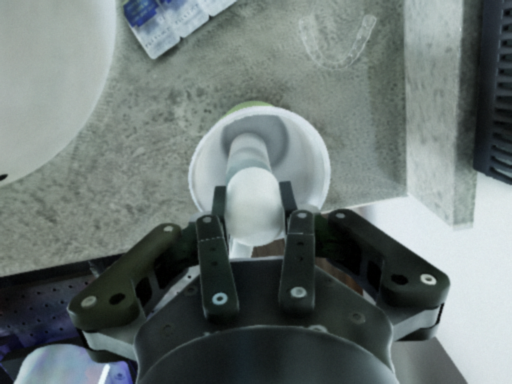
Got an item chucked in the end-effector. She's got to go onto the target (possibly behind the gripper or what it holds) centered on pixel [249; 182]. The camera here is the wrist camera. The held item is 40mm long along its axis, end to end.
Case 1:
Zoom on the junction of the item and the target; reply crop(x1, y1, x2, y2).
crop(190, 130, 310, 250)
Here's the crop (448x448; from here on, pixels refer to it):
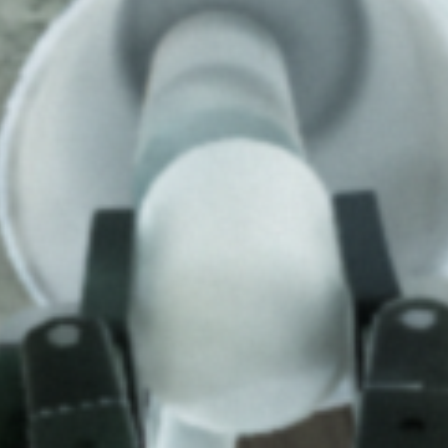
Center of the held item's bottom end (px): (235,227)
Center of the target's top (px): (222,194)
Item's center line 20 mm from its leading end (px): (239,282)
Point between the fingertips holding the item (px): (238,250)
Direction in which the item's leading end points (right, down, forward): [-0.04, -0.45, 0.89]
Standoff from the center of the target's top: 18 mm
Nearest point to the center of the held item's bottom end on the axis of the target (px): (224,231)
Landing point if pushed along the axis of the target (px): (233,191)
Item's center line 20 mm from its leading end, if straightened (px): (239,275)
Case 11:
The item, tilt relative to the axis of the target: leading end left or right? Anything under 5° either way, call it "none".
none
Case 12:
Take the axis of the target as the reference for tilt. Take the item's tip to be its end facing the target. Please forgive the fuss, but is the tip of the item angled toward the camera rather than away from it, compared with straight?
Yes
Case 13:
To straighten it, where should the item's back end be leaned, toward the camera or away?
It should be leaned toward the camera.
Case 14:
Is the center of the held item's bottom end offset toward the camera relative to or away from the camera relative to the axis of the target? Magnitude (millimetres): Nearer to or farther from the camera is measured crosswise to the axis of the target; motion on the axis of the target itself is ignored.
1 mm toward
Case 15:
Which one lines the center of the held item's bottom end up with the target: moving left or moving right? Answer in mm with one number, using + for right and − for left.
-2
